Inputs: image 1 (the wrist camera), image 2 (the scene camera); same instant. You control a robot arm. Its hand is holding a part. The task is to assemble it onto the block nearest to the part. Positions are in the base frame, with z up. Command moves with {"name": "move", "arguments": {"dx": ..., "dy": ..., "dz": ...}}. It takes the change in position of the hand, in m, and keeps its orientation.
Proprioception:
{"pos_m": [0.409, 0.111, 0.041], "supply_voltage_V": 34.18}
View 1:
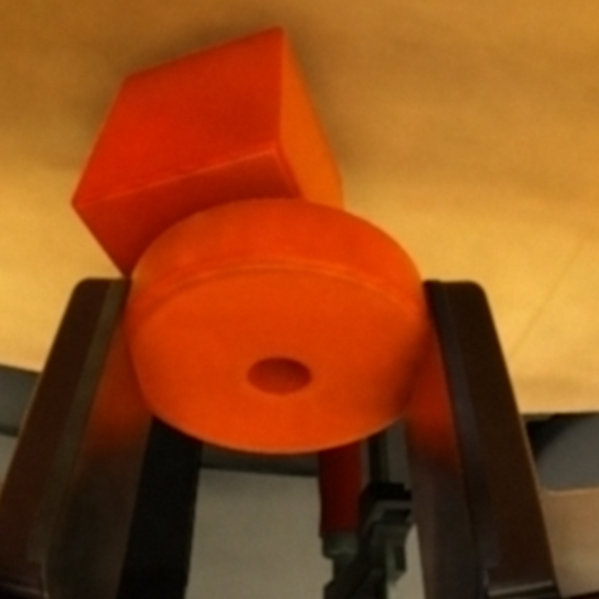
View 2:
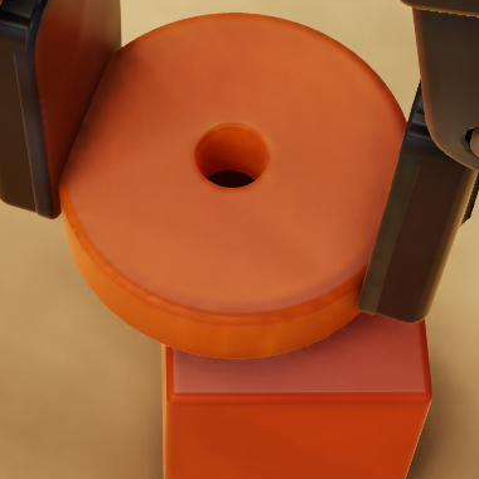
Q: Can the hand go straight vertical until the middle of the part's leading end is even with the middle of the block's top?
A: {"name": "move", "arguments": {"dx": 0.000, "dy": 0.000, "dz": -0.006}}
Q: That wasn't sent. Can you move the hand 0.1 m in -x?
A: {"name": "move", "arguments": {"dx": -0.100, "dy": 0.000, "dz": 0.000}}
